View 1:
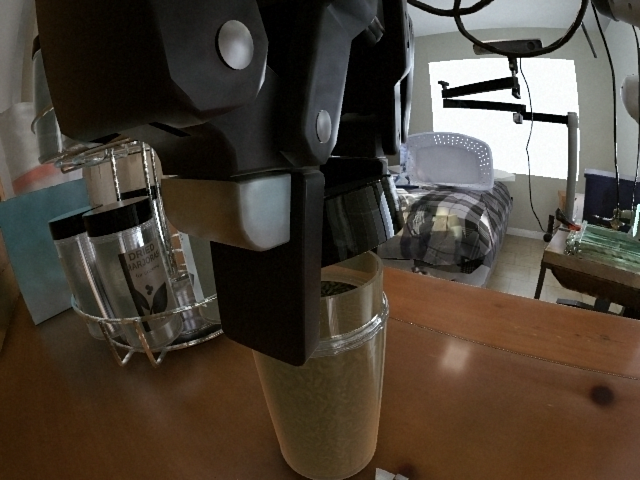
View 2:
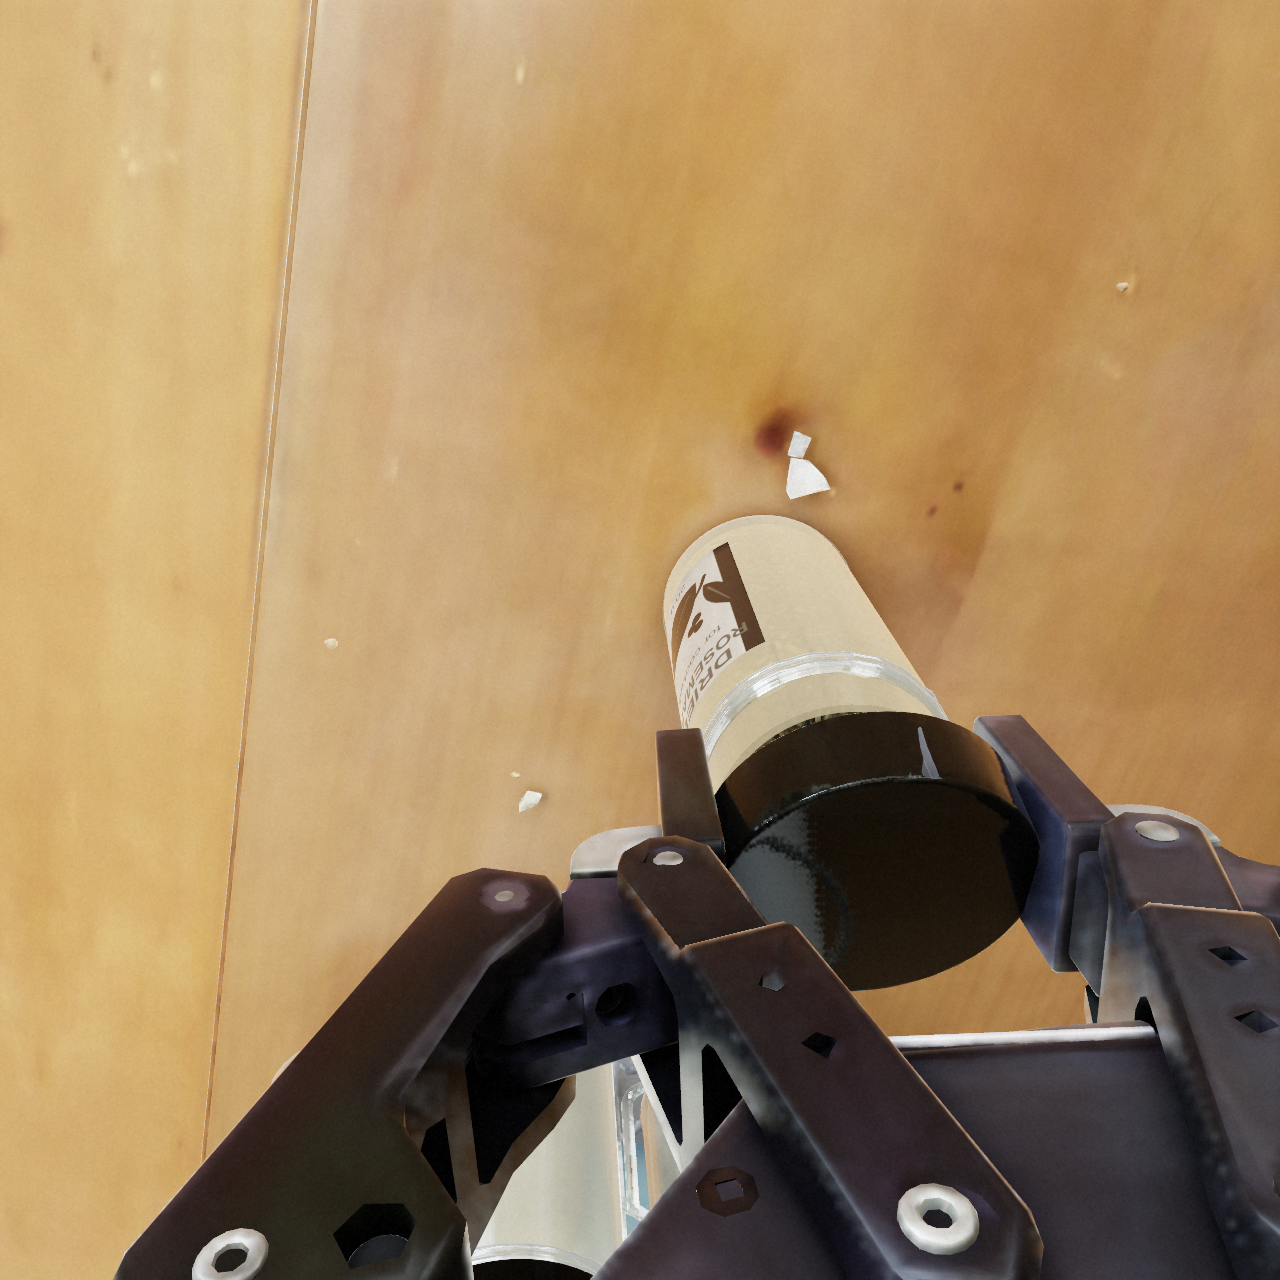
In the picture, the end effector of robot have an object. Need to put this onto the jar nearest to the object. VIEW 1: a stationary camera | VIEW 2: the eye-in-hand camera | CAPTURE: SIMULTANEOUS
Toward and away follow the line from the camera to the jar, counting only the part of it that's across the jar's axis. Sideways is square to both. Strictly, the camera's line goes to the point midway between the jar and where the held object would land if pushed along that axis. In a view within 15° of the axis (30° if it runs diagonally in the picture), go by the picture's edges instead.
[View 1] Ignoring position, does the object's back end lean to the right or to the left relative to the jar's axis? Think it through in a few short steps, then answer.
Leading end at (321, 243)
10 mm back along its center line: (310, 206)
If it were straight, that would be at (318, 205)
The difference has a component of 8.7 px to the left
At about 3.91 px/mm, that's 8.7 / 3.91 = 2.2 mm
Its back end leans asin(2.2 / 10) = 13° that way, so its leading end points to the right
=> Left
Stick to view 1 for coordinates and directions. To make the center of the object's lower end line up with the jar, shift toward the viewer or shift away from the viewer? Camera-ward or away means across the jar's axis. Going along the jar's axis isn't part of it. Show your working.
View 1: leading end at (321, 243), jar at (311, 265)
View 2: leading end at (856, 826), jar at (841, 821)
Let g be the gap along the axis, d the offset away from view 1's camera, and s the offset to the right in view 1
s ≈ 3.1 mm
In view 1 it looks 5.7 mm out along the axis: 0.92 g + 0.39 d - 0.01 s = 5.7
In view 2 it looks 1.7 mm across the axis (right is positive): -0.99 d - 0.14 s = 1.7
Solving: g = 7.1 mm, d = -2.2 mm
=> Away
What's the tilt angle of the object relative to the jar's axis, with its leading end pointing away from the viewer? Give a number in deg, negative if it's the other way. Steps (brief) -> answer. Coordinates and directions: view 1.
Leading end at (321, 243)
10 mm back along its center line: (310, 206)
If it were straight, that would be at (318, 205)
The difference has a component of 0.9 px away from the viewer
At about 0.76 px/mm, that's 0.9 / 0.76 = 1.2 mm
Its back end leans asin(1.2 / 10) = 7° that way, so its leading end points toward the viewer
=> -7
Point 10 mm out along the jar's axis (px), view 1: (308, 231)
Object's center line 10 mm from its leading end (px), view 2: (872, 881)
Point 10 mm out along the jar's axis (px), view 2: (857, 860)
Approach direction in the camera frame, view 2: [-0.05, -0.40, 0.91]
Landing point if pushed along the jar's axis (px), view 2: (845, 799)
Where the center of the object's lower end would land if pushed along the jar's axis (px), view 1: (323, 267)
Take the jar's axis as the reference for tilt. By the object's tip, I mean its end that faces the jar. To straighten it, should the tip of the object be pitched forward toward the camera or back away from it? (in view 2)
The tip should be pitched back away from the camera.
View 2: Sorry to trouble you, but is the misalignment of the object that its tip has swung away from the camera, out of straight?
No
